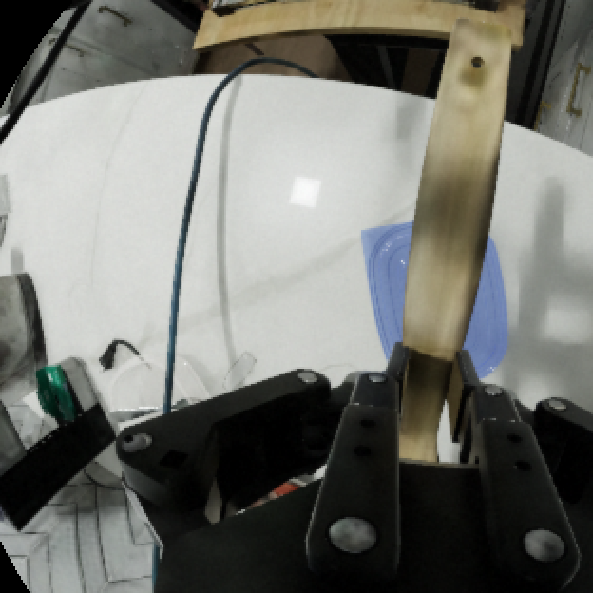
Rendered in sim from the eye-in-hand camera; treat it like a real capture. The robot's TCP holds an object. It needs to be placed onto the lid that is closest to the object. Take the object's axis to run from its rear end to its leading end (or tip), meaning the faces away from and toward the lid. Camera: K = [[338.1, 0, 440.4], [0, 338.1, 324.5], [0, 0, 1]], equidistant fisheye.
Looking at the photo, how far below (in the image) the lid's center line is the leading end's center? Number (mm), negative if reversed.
-18
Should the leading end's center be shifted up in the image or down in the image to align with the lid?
Down
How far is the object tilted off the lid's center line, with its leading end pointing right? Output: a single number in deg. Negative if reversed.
+1
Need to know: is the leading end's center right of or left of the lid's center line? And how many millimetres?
Left, 16 mm
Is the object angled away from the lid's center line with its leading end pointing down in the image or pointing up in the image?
Up
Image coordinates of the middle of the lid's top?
[440, 306]
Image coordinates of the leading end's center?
[419, 353]
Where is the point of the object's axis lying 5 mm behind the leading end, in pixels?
[419, 359]
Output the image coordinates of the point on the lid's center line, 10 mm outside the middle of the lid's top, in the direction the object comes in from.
[440, 309]
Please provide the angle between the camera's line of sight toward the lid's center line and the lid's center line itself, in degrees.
12 degrees
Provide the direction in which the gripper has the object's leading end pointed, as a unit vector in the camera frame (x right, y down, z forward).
[-0.02, -0.35, 0.94]
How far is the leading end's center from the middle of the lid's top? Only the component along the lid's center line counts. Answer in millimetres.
Hard to tell from nearly end-on: about 160 to 192 mm. A look from the side would help.
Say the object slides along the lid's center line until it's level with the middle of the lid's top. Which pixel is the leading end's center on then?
[422, 287]
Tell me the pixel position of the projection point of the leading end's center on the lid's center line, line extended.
[458, 391]
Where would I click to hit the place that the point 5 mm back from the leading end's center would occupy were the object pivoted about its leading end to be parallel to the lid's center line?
[419, 358]
